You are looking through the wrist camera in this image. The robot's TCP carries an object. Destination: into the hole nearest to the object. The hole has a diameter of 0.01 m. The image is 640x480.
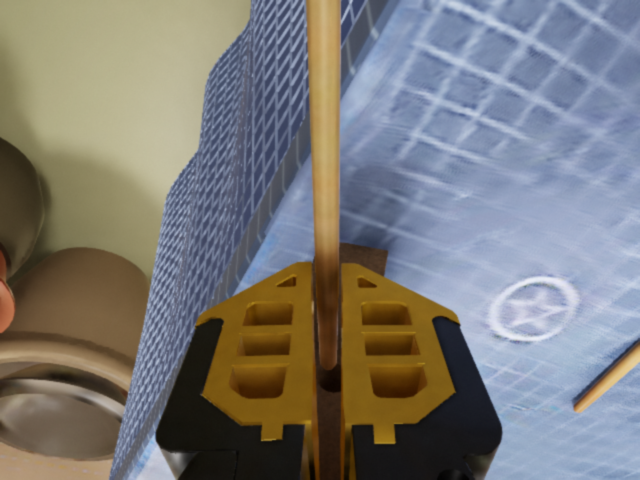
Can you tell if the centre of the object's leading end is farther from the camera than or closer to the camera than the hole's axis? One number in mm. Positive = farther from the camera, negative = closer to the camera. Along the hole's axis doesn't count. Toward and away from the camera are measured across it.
-0.5
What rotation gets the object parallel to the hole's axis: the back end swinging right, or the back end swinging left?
Right
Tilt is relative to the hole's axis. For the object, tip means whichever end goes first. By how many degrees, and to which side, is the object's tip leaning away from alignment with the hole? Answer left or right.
5.0 degrees, right
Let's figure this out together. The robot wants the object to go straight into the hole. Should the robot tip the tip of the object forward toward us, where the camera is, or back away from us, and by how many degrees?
Back away from us, 8.9 degrees.
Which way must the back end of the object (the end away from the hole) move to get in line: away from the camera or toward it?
Toward it
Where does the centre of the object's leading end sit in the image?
[328, 366]
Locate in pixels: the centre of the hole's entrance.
[333, 377]
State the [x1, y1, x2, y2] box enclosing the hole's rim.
[317, 363, 349, 392]
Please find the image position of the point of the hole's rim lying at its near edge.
[331, 392]
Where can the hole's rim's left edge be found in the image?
[316, 375]
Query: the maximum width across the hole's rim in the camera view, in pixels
33 px
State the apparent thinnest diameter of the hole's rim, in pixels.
29 px
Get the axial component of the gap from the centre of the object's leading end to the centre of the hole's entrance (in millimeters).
6.8 mm
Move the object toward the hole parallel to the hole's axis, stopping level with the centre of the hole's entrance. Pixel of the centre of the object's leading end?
[327, 378]
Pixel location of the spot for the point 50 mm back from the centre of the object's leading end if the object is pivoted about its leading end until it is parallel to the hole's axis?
[341, 254]
